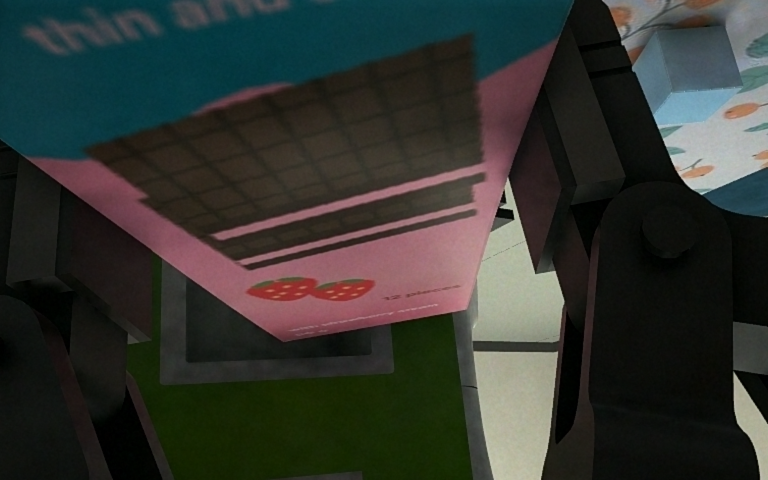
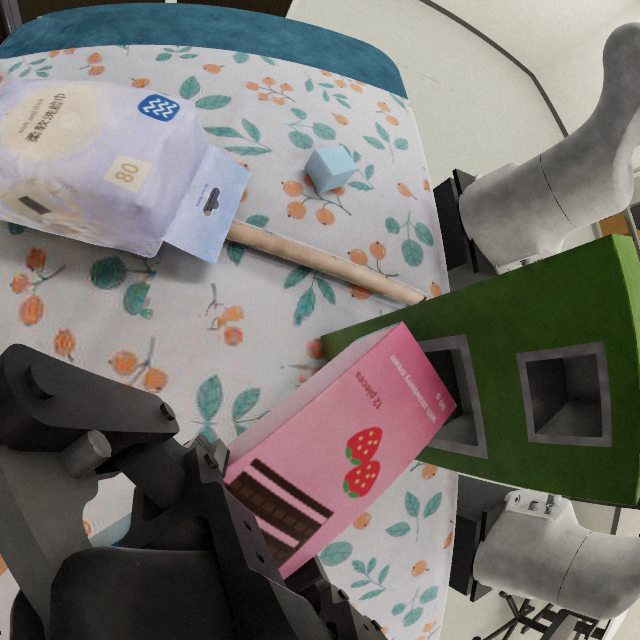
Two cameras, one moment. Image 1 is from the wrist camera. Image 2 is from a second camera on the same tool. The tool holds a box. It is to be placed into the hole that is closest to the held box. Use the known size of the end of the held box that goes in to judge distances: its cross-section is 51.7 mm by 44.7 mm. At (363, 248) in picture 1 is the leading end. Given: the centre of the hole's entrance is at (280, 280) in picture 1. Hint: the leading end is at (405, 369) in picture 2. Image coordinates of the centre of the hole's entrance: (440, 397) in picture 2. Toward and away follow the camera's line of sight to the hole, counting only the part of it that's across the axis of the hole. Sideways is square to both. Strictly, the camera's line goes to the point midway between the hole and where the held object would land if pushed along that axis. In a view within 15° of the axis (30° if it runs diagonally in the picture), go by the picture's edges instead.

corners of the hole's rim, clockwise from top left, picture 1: (185, 204), (360, 210), (373, 355), (185, 362)
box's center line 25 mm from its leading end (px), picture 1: (355, 221)
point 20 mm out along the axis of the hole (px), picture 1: (294, 259)
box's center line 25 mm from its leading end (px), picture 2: (374, 400)
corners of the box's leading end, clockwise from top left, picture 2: (357, 338), (403, 318), (458, 404), (405, 407)
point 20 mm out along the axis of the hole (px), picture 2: (412, 410)
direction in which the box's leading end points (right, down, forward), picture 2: [0.73, -0.52, 0.44]
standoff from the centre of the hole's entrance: 16 mm
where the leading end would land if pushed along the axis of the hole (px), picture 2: (426, 361)
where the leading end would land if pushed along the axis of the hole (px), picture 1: (348, 265)
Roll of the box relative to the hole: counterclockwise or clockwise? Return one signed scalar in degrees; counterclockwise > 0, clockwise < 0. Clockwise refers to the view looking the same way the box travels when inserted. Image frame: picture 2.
4
